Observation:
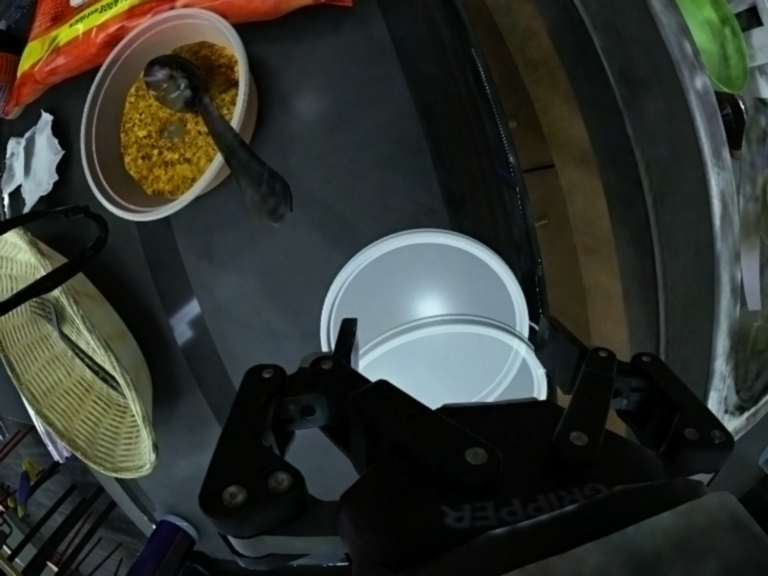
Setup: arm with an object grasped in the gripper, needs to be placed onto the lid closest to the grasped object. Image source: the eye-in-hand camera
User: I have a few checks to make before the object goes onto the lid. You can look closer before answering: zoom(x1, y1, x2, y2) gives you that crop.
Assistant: zoom(240, 106, 710, 576)
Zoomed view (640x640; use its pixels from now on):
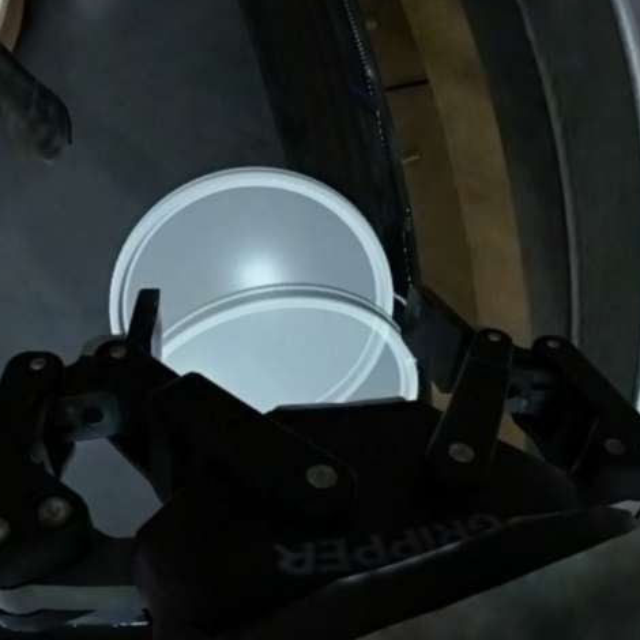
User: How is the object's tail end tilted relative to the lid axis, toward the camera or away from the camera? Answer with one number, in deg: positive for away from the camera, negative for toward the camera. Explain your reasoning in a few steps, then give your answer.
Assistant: Leading end at [274, 413]
10 mm back along its center line: [278, 431]
If it were straight, that would be at [277, 428]
The difference has a component of 3.3 px away from the camera
At about 1.99 px/mm, that's 3.3 / 1.99 = 1.7 mm
Its tail end leans asin(1.7 / 10) = 10° that way, so its leading end points toward the camera
Answer: 10
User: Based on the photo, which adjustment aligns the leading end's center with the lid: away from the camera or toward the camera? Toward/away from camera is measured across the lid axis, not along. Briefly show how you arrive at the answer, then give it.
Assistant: Leading end at [274, 413], lid at [255, 319]
Gap along the axis ≈ 15.2 mm
Pushed straight on, it lands at [270, 394]
Its miss has a component of 75.7 px away from the camera
Scale that way ≈ 2.08 px/mm
Offset = 75.7 / 2.08 = 36.4 mm
Answer: toward
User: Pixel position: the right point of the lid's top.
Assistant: [394, 285]
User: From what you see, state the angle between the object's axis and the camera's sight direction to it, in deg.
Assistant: 45
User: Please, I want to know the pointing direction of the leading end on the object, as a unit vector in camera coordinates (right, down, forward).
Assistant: [-0.02, -0.40, 0.92]
